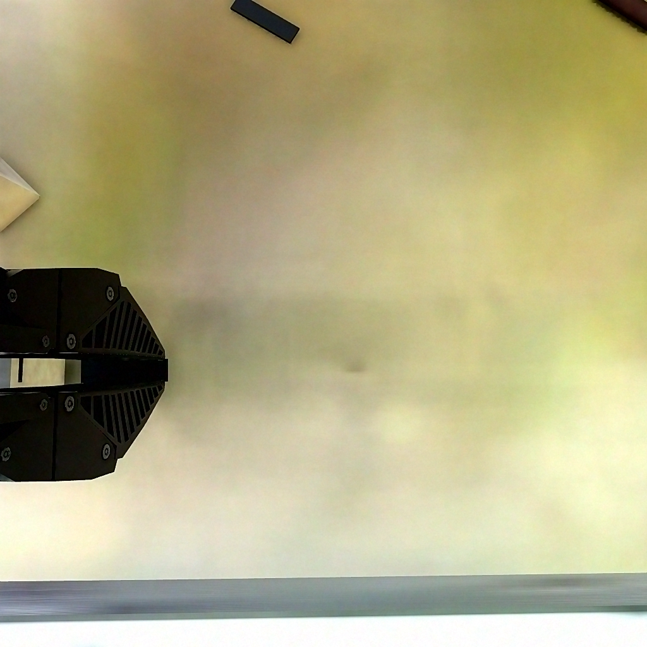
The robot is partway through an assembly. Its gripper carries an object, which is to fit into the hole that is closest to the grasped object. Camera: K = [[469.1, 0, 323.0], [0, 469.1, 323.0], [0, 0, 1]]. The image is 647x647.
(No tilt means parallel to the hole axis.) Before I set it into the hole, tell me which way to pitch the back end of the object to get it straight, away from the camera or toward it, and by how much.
Away from the camera by 3°

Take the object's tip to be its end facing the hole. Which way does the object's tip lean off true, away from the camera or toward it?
Away

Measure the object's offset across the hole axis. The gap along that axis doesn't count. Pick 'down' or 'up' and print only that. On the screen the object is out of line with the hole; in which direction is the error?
down

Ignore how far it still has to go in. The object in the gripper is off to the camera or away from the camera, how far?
Away from the camera, 3.8 mm.

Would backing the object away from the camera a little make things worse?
Yes
